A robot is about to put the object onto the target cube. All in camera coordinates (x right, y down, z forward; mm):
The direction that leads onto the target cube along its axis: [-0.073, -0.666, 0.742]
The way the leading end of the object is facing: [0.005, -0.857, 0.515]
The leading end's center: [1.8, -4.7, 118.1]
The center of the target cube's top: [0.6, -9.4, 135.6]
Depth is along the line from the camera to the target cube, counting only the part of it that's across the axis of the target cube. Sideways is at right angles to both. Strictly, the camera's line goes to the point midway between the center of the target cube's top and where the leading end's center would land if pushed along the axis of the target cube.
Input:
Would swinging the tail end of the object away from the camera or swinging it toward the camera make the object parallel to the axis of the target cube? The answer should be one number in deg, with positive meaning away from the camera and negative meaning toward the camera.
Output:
-16.6
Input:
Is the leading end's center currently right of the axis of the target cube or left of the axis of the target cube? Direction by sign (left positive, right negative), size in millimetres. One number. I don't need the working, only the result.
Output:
-0.9
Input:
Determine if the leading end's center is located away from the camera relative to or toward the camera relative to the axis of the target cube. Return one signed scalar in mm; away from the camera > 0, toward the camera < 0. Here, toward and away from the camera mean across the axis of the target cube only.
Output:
-8.2
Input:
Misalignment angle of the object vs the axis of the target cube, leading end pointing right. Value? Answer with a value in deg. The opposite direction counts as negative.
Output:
6.1
